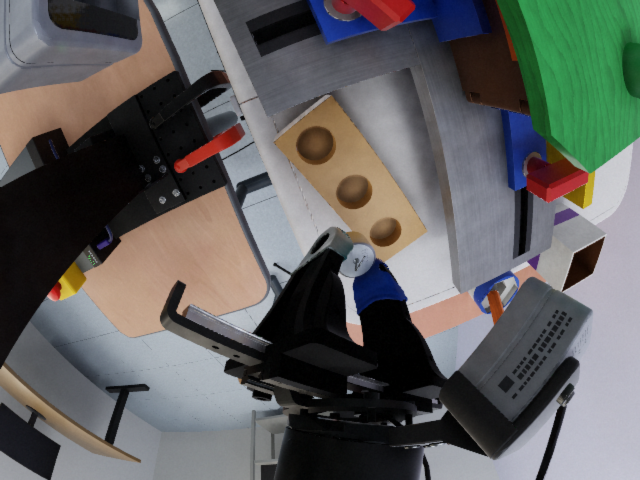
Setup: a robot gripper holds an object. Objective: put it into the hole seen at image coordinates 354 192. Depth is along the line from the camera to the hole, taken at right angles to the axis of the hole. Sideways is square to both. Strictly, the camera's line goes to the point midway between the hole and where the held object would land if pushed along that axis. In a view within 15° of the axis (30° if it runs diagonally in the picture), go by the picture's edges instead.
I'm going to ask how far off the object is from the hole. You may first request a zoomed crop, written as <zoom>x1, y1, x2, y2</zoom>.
<zoom>270, 180, 410, 320</zoom>
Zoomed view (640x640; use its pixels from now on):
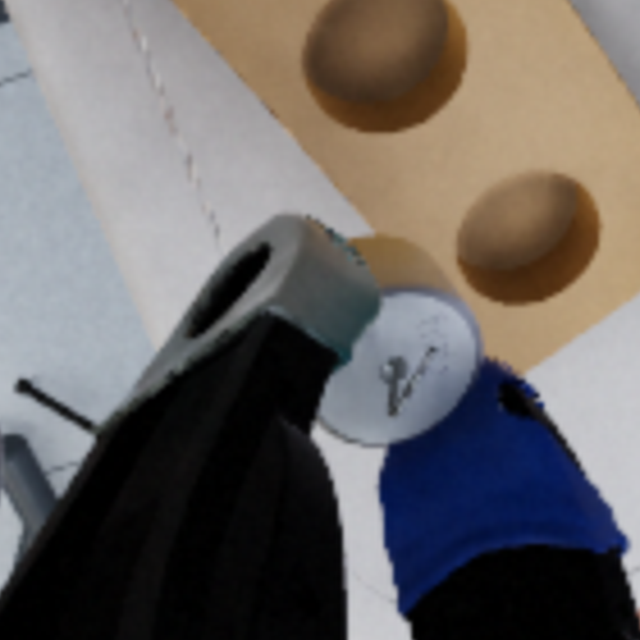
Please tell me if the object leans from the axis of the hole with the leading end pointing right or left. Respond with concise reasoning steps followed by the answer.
Leading end at [363, 313]
20 mm back along its center line: [407, 392]
If it were straight, that would be at [392, 399]
The difference has a component of 15.9 px right
At about 8.08 px/mm, that's 15.9 / 8.08 = 2.0 mm
Its rear end leans asin(2.0 / 20) = 6° that way, so its leading end points left
Answer: Left
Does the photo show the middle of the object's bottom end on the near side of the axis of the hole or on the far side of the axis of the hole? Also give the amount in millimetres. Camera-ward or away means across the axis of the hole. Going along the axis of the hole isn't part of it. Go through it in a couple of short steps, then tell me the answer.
Leading end at [363, 313], hole at [386, 56]
Gap along the axis ≈ 33.1 mm
Pushed straight in, it lands at [323, 202]
Its miss has a component of 107.4 px to the far side
Scale that way ≈ 5.79 px/mm
Offset = 107.4 / 5.79 = 18.5 mm
Answer: 18.5 mm to the far side
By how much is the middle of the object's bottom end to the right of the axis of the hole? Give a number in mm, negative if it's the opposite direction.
-18.3
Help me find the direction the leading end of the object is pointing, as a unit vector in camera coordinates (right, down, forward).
[-0.19, -0.46, 0.87]
